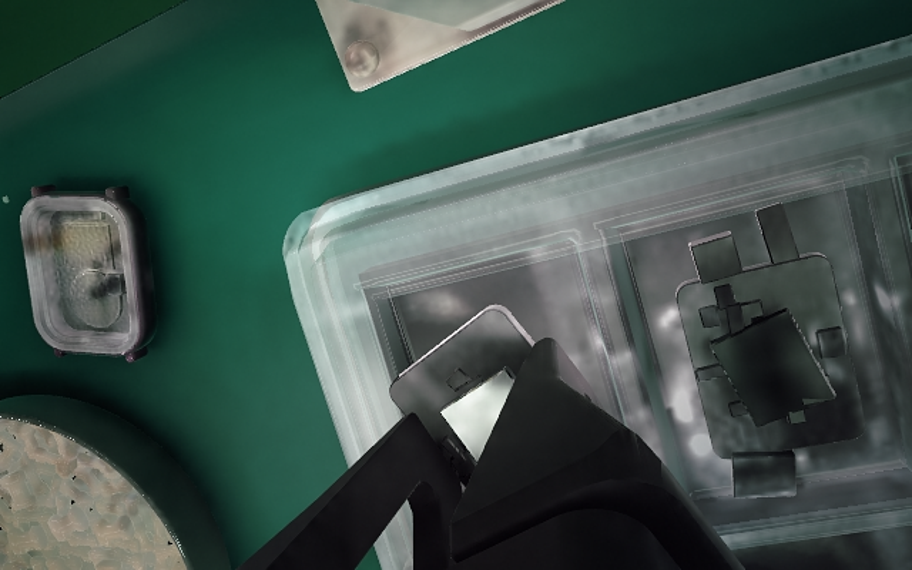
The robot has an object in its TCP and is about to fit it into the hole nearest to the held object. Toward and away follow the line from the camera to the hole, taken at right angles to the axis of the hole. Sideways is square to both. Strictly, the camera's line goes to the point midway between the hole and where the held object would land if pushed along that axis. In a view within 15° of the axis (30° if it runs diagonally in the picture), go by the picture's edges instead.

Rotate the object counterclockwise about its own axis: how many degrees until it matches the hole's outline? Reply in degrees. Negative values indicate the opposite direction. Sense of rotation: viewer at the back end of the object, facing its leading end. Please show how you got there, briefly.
Across its leading end, its midline runs from (441, 342) to (565, 491)
Matched to the hole, that would run from (477, 325) to (529, 504)
So it's rolled about 24° counterclockwise
So: -24
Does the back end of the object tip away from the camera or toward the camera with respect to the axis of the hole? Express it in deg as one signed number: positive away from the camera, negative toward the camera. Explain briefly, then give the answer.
If it were straight, the object would be seen about 25° from end-on
It's seen about 25° from end-on
Its back end leans 25 - 25 = 0°
So: 0
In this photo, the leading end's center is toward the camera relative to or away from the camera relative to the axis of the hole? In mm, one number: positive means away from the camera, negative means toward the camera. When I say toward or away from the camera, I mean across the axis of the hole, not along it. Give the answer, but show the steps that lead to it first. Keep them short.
Leading end at (503, 417), hole at (507, 411)
Gap along the axis ≈ 8.6 mm
Pushed straight in, it lands at (511, 400)
Its miss has a component of 11.1 px toward the camera
Scale that way ≈ 4.49 px/mm
Offset = 11.1 / 4.49 = 2.5 mm
So: -2.5
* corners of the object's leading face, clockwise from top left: (387, 383), (498, 297), (625, 452), (508, 527)
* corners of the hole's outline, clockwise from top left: (363, 288), (576, 236), (654, 536), (447, 563)
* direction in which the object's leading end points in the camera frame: [0.21, -0.24, 0.95]
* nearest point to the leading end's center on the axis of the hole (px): (499, 428)
